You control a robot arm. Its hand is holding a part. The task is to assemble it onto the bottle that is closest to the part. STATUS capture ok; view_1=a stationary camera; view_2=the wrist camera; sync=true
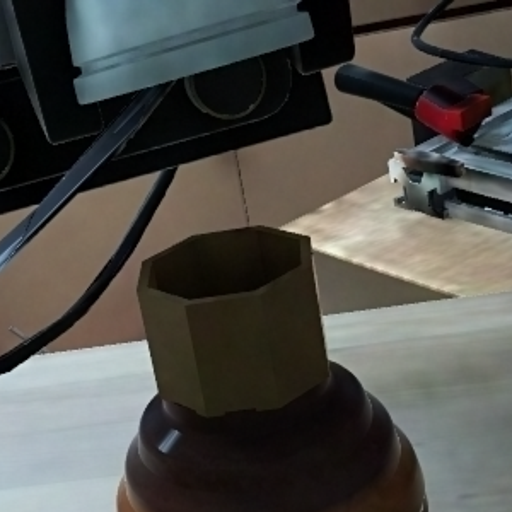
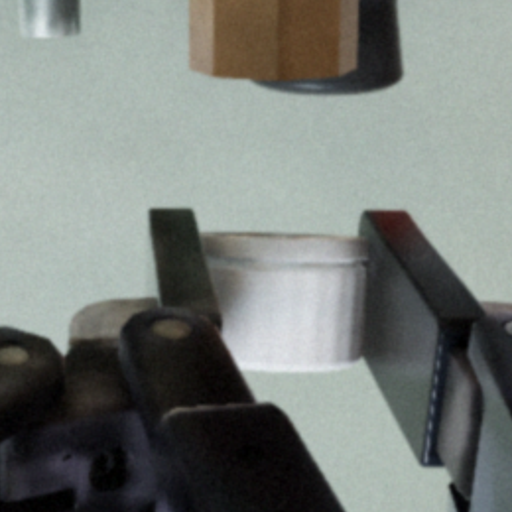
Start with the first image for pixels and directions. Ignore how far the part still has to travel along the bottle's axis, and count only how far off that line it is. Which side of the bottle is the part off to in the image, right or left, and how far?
Right, 1 mm
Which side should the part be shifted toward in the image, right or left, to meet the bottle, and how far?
Left, 1 mm
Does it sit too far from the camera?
No.
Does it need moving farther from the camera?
Yes.
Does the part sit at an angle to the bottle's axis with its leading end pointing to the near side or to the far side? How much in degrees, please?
near side, 14°
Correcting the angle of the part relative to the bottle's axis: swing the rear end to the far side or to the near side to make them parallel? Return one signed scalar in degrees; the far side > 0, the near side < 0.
-14
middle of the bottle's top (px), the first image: [224, 263]
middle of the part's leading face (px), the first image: [196, 71]
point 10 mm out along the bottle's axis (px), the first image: [212, 193]
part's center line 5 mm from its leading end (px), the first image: [185, 32]
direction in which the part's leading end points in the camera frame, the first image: [0.28, 0.95, 0.15]
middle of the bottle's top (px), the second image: [272, 68]
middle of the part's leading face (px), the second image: [270, 234]
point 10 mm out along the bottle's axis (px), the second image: [271, 133]
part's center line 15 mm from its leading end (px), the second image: [270, 330]
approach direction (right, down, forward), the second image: [-0.03, -0.98, -0.19]
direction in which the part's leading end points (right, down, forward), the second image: [0.02, -1.00, 0.07]
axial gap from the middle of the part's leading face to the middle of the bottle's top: 27 mm
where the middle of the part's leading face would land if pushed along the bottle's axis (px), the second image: [272, 67]
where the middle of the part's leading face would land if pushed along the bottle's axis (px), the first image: [231, 267]
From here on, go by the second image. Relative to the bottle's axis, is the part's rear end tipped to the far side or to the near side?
near side
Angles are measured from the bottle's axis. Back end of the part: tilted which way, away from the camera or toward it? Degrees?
Toward the camera, 15°
